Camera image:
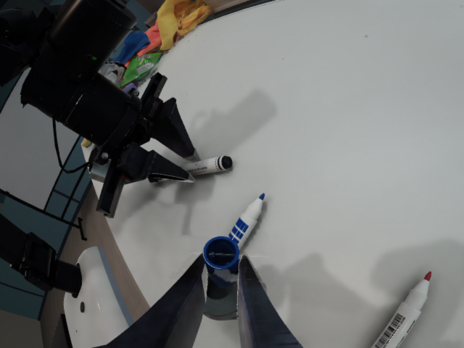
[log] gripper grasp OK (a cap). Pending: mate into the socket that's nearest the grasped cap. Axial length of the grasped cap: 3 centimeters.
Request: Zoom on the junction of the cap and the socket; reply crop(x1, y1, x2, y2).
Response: crop(170, 220, 270, 320)
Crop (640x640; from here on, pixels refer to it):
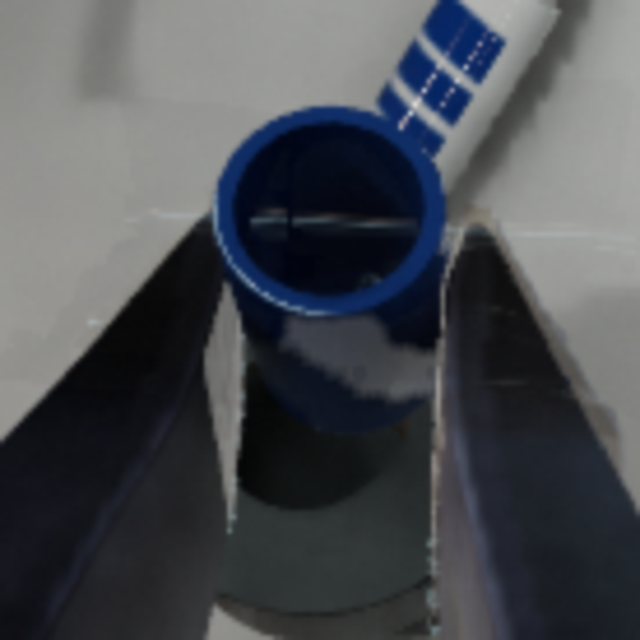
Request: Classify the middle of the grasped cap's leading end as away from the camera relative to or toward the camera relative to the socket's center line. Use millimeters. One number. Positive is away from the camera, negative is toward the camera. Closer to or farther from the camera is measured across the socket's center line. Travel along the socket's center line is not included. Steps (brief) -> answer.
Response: Leading end at (361, 351), socket at (310, 427)
Gap along the axis ≈ 19.7 mm
Pushed straight in, it lands at (370, 412)
Its miss has a component of 2.8 px away from the camera
Scale that way ≈ 10.04 px/mm
Offset = 2.8 / 10.04 = 0.3 mm
=> +0.3
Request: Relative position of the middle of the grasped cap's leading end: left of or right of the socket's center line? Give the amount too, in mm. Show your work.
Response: Leading end at (361, 351), socket at (310, 427)
Gap along the axis ≈ 19.7 mm
Pushed straight in, it lands at (370, 412)
Its miss has a component of 61.2 px right
Scale that way ≈ 10.75 px/mm
Offset = 61.2 / 10.75 = 5.7 mm
=> right, 5.7 mm
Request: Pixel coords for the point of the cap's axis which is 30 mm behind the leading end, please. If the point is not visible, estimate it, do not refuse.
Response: (341, 209)
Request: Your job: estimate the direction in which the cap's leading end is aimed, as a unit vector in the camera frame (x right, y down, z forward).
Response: [0.02, 0.68, 0.74]
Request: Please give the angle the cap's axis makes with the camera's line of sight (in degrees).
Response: 18°
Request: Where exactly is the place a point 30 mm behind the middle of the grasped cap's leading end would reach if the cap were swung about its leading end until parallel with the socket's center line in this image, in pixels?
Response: (341, 211)
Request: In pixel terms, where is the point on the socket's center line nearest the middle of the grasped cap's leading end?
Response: (293, 367)
